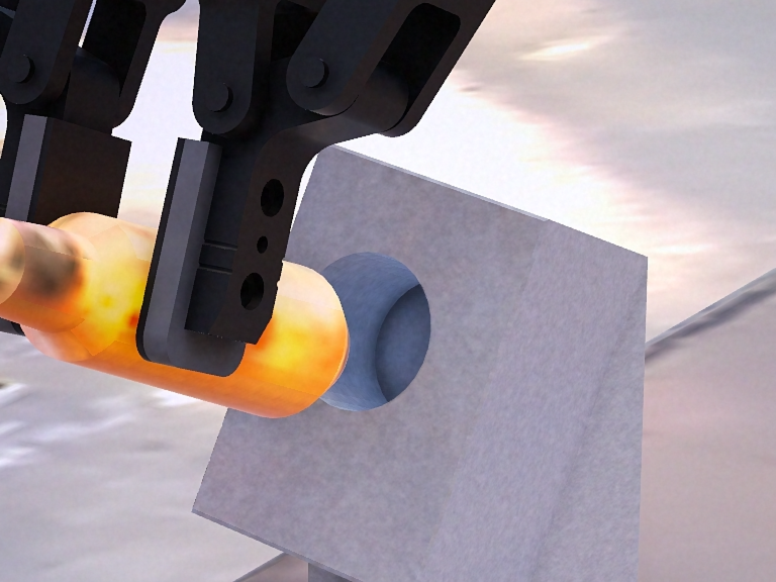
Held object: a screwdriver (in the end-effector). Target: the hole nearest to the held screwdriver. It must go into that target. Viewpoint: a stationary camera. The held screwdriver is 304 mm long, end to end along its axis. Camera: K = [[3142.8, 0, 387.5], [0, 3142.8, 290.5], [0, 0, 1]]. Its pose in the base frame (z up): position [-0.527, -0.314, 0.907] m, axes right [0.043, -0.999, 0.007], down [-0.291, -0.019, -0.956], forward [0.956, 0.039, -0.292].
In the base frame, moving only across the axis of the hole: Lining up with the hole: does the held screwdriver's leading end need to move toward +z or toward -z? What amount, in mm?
5 mm +z
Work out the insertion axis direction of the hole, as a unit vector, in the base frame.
[0.82, -0.43, -0.38]
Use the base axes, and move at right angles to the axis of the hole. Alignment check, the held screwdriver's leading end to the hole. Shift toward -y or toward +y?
+y
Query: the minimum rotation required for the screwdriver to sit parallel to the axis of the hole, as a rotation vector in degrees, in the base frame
[2, -1, 4]
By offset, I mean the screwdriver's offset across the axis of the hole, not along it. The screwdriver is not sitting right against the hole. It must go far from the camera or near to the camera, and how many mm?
Far from the camera, by 4 mm.
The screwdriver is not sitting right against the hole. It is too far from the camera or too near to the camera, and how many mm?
Too near to the camera, by 4 mm.
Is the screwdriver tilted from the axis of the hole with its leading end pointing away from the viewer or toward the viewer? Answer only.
toward
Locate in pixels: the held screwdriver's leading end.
(309, 347)
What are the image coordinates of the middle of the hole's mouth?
(361, 331)
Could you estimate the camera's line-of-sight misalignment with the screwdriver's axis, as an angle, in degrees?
34
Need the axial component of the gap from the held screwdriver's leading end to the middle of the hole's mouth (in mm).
25
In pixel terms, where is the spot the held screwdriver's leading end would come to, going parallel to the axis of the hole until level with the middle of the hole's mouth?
(371, 363)
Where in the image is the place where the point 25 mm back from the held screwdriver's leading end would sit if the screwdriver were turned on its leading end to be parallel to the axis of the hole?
(242, 330)
